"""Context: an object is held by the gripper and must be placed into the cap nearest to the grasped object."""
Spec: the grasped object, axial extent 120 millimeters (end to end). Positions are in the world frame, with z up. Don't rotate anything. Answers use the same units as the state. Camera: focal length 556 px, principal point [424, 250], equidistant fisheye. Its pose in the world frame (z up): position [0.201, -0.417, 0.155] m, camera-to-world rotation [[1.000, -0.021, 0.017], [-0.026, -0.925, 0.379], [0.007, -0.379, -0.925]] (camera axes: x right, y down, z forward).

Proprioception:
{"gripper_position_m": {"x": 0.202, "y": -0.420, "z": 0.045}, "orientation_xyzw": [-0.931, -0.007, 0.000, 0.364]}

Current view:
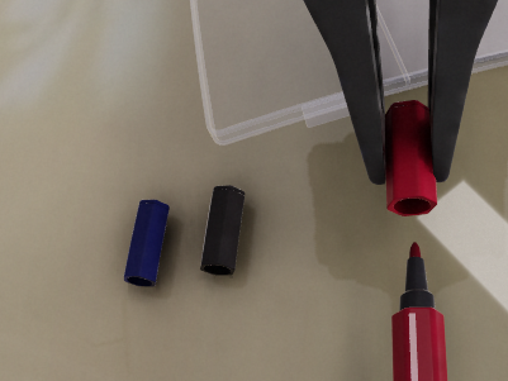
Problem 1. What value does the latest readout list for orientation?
[-0.931, -0.007, 0.000, 0.364]
